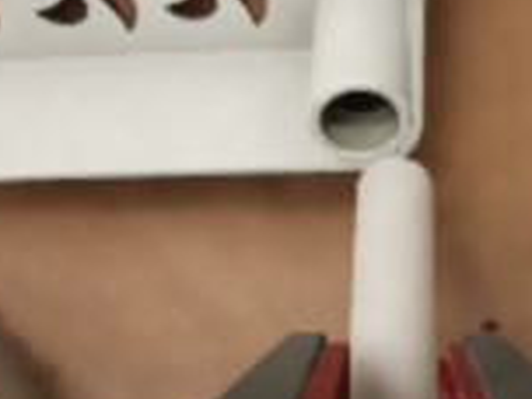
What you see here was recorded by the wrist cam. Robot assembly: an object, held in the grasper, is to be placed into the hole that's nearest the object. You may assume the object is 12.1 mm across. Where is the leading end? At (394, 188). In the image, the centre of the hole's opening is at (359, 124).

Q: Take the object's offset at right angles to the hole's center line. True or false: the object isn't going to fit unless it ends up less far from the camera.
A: True

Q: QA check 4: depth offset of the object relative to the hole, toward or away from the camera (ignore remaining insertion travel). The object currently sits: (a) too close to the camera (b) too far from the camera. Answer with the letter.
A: b

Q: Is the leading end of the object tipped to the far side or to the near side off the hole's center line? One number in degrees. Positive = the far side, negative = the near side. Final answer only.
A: 9

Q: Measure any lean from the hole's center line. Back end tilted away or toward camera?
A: toward

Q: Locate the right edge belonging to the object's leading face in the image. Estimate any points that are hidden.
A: (432, 188)

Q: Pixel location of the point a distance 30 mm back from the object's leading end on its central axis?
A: (392, 324)

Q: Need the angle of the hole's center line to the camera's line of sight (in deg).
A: 44°

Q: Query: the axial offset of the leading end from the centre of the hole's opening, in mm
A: 3.7 mm

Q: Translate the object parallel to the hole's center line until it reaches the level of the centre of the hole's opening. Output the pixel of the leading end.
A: (395, 170)

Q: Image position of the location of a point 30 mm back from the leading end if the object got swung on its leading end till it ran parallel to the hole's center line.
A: (392, 344)

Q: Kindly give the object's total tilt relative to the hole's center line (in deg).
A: 9°
